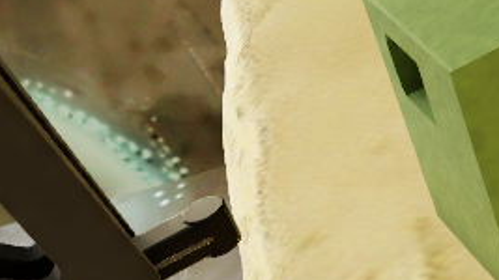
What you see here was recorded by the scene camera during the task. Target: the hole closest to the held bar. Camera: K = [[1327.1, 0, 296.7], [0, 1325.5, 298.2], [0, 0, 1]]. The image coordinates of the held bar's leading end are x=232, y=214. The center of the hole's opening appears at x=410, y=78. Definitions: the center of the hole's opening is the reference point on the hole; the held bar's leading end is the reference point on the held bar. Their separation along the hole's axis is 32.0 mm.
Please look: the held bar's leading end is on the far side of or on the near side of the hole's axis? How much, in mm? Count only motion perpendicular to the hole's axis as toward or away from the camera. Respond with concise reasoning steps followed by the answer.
Leading end at x=232, y=214, hole at x=410, y=78
Gap along the axis ≈ 32.0 mm
Pushed straight in, it lands at x=419, y=116
Its miss has a component of 8.3 px to the far side
Scale that way ≈ 1.47 px/mm
Offset = 8.3 / 1.47 = 5.6 mm
Final answer: far side, 5.6 mm
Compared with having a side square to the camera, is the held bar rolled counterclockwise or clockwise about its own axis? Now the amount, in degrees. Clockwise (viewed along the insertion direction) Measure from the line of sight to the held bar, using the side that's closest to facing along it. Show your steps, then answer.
Across its leading end, its midline runs from x=223, y=196 to x=241, y=232
Square to the camera, that would run from x=221, y=194 to x=243, y=234
So it's rolled about 27° clockwise
Final answer: clockwise, 27°
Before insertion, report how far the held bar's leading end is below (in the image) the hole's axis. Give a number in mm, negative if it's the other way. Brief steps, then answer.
Leading end at x=232, y=214, hole at x=410, y=78
Gap along the axis ≈ 32.0 mm
Pushed straight in, it lands at x=419, y=116
Its miss has a component of 38.2 px toward the bottom of the picture
Scale that way ≈ 6.74 px/mm
Offset = 38.2 / 6.74 = 5.7 mm
Final answer: 5.7
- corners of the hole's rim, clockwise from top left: x=382, y=30, x=416, y=62, x=438, y=127, x=404, y=94
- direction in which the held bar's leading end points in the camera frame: [0.88, -0.48, 0.07]
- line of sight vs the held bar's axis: 87°
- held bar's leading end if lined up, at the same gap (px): x=216, y=178
